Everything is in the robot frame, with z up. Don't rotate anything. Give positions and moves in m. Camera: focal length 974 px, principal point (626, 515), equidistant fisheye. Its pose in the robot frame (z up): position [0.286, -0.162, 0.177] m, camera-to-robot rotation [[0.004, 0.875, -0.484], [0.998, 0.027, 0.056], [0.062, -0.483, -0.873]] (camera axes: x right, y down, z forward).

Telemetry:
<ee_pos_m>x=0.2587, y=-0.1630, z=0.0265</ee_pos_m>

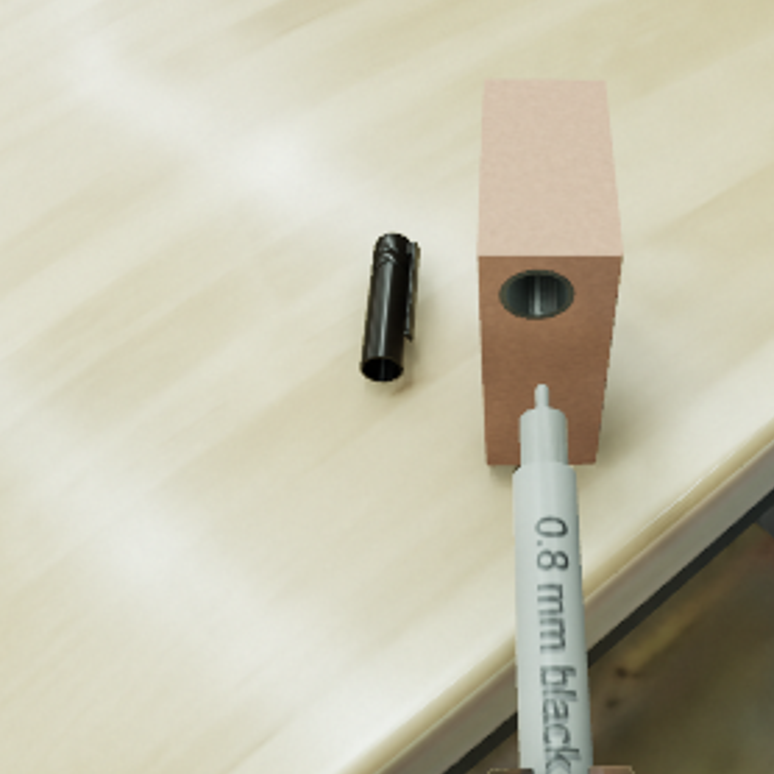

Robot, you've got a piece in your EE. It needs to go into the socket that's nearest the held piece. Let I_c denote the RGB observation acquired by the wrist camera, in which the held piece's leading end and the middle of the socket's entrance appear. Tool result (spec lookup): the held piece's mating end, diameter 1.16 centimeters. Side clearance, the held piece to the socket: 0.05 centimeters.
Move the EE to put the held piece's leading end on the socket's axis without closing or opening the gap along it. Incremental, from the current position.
x=0.0000, y=-0.0005, z=0.0020

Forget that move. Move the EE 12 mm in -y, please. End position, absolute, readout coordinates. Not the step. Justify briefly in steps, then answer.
Now at x=0.2587, y=-0.1630, z=0.0265
Move by x=0.0000, y=-0.0120, z=0.0000
x: 0.2587 + 0.0000 = 0.2587
y: -0.1630 - 0.0120 = -0.1750
z: 0.0265 + 0.0000 = 0.0265
=> x=0.2587, y=-0.1750, z=0.0265
